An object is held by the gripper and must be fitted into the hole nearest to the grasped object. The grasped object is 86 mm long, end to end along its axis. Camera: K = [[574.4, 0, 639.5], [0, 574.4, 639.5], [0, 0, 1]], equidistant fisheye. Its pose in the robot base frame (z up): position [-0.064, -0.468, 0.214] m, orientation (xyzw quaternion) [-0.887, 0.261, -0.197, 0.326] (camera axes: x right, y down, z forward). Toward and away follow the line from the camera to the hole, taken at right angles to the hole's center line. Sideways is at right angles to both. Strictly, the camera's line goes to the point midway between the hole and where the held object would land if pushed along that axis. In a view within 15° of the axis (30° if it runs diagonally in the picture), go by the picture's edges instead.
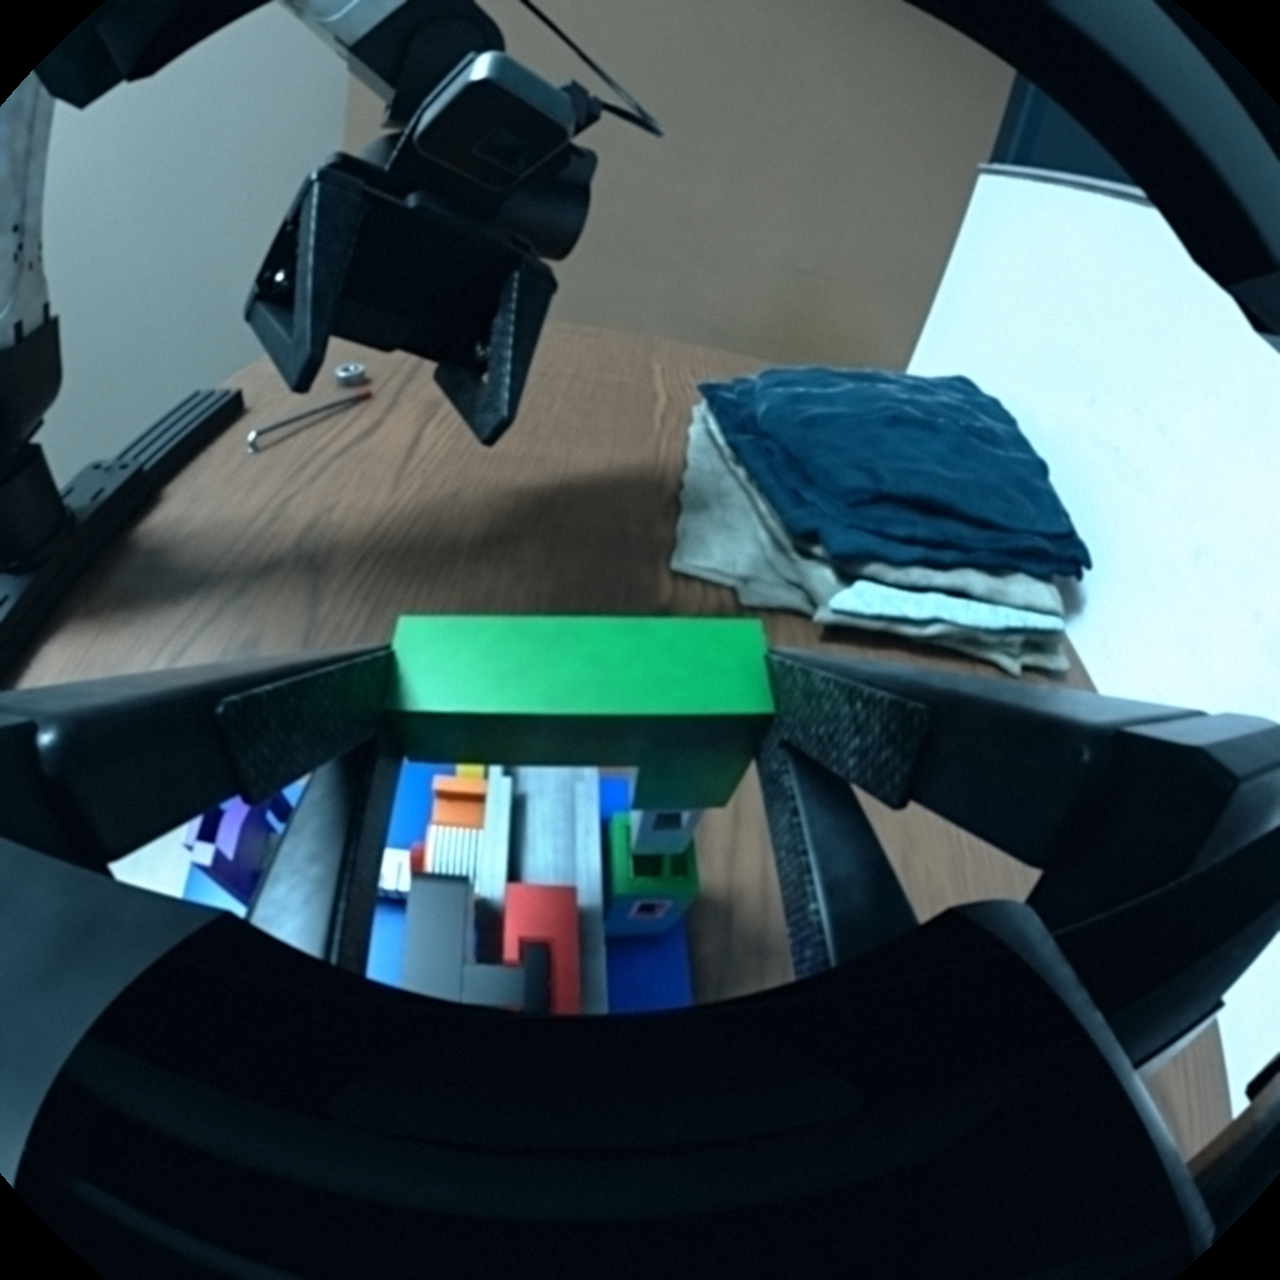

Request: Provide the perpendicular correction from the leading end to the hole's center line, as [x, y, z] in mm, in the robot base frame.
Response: [-0.1, -3.1, 0.0]
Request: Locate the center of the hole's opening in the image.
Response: [656, 852]
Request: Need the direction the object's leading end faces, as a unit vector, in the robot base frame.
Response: [0.15, 0.03, -0.99]
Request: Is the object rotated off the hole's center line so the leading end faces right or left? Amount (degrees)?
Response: 2° right
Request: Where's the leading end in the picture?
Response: [654, 836]
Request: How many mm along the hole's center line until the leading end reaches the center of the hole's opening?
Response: 5.6 mm
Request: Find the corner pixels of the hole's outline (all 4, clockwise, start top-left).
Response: [627, 826], [681, 827], [686, 877], [630, 878]
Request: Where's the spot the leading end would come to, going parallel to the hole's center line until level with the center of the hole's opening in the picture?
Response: [650, 843]
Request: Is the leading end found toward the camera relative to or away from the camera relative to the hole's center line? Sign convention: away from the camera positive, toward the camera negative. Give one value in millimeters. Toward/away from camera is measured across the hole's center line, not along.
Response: +1.5
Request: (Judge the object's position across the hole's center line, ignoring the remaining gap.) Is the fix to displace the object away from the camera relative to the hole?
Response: No
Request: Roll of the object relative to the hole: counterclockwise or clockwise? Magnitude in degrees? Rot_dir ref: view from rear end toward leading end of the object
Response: 0°
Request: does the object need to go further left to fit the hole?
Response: no
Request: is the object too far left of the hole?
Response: yes
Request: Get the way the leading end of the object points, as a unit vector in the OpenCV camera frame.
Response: [-0.08, 0.60, 0.79]
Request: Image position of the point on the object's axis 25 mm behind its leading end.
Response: [664, 805]
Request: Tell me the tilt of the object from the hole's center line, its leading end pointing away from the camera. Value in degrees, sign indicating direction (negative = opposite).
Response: +8
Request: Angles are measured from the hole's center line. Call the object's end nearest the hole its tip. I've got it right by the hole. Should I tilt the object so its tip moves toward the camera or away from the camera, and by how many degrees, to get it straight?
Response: Tip toward the camera, 8°
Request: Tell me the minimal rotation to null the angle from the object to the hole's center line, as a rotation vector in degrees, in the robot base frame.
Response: [-2, 9, 0]
